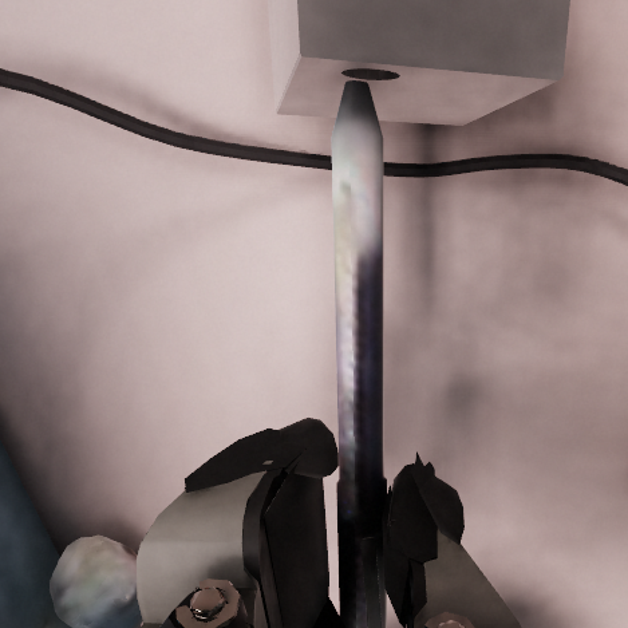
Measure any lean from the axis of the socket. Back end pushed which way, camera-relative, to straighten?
Away from the camera.

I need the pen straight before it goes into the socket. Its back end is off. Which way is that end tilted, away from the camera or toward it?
Toward the camera.

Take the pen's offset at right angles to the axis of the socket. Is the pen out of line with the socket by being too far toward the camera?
No

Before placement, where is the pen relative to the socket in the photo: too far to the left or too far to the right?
It's too far to the left.

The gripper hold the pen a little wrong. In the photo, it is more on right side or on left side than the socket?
Left side

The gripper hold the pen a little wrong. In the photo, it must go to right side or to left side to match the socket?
Right side
